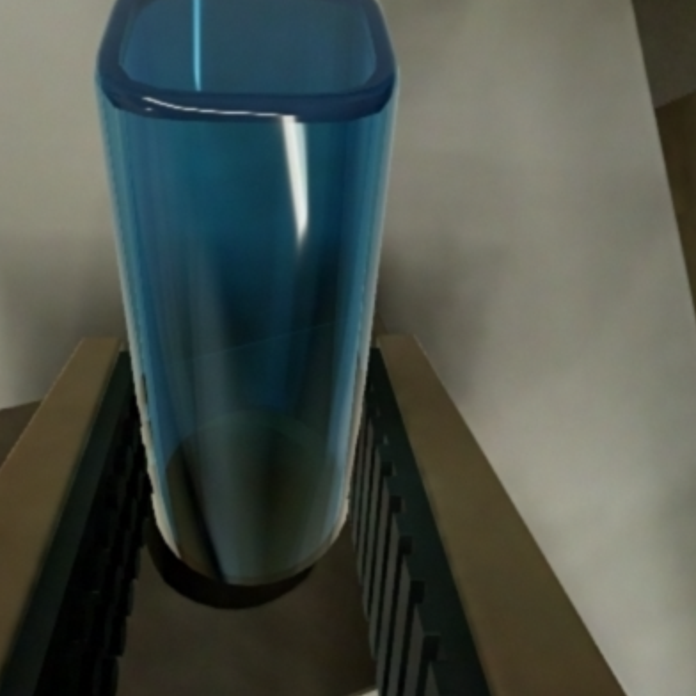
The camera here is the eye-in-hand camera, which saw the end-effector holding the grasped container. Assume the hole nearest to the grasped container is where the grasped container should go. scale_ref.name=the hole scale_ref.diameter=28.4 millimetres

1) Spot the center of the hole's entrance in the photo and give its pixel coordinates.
(237, 508)
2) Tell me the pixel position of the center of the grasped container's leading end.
(252, 485)
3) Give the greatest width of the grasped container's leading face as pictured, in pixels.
197
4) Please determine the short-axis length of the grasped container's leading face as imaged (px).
180
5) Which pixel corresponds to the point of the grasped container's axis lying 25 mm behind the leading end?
(251, 369)
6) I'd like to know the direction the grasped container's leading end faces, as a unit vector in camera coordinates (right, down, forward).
[-0.05, 0.71, 0.71]
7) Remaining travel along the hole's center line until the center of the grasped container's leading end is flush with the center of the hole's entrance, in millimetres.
18.5 mm
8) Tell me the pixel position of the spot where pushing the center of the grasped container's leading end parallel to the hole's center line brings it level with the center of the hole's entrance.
(251, 527)
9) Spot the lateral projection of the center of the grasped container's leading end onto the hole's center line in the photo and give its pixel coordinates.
(235, 465)
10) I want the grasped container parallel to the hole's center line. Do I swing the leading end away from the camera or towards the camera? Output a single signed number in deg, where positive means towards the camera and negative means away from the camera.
-9
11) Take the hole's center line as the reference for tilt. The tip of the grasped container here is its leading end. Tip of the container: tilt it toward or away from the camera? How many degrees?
Away, 9°
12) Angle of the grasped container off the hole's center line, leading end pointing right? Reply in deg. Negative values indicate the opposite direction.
0
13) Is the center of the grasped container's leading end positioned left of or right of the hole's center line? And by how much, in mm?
2.2 mm right
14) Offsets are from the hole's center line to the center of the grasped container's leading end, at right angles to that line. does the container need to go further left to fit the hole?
yes
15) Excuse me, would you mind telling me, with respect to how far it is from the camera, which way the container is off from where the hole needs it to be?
Too near the camera
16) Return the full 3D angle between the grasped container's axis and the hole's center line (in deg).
9
